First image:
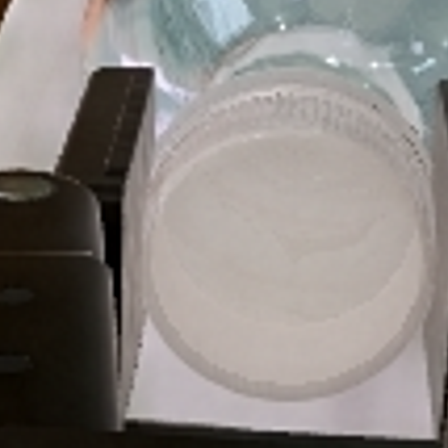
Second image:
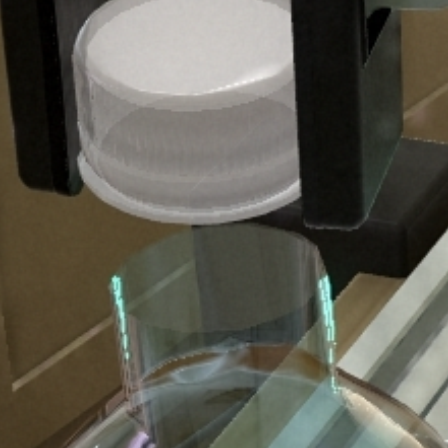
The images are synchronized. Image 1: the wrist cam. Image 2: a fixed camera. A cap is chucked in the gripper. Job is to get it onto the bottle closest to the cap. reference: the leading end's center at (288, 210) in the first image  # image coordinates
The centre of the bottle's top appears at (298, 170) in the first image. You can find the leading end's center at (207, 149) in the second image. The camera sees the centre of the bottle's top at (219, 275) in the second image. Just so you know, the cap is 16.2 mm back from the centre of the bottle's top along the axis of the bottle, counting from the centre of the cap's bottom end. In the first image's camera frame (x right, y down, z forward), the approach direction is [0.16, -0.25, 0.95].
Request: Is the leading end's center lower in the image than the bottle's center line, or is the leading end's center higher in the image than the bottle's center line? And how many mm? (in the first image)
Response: 0 mm

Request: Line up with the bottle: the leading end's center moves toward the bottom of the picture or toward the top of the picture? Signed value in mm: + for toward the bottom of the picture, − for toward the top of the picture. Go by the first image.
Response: 0

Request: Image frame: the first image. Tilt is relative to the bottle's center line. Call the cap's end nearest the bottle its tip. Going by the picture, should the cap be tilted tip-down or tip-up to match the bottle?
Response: tip-down

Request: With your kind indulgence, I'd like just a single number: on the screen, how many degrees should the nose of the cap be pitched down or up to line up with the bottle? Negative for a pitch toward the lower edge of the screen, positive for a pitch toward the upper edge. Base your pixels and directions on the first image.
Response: -6°

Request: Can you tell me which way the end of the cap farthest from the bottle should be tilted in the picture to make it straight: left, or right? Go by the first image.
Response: Left

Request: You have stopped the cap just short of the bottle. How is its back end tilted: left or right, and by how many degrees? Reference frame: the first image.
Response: Right, 3°

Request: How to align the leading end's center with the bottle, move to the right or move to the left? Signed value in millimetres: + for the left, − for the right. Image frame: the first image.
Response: 0
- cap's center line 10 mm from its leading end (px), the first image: (286, 250)
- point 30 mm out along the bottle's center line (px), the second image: (194, 36)
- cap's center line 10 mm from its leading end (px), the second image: (200, 73)
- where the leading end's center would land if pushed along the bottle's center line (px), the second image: (220, 275)
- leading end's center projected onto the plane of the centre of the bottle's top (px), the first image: (300, 170)
